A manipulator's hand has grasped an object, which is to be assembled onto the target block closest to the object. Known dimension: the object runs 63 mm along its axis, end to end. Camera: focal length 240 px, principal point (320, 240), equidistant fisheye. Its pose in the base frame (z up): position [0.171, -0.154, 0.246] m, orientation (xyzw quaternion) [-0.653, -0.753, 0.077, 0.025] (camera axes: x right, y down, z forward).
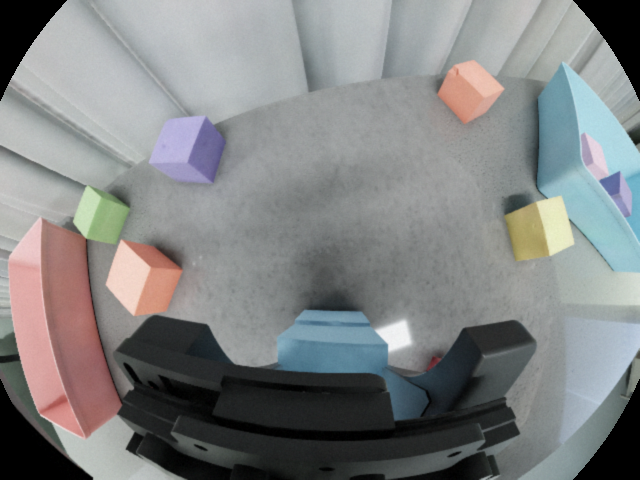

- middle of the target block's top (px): (331, 359)
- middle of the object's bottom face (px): (331, 361)
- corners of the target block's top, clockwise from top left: (294, 319), (370, 321), (365, 394), (293, 391)
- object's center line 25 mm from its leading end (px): (330, 371)
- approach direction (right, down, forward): [0.06, 0.15, 0.99]
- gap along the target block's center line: 2.9 mm
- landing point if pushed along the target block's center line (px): (331, 360)

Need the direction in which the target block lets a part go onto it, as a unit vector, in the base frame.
[0.00, 0.00, -1.00]

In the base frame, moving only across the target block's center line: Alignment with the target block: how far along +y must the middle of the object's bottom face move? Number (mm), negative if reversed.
-0.2

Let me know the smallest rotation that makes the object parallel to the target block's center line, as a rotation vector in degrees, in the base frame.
[0, 4, 0]

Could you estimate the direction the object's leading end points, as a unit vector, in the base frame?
[0.07, 0.00, -1.00]
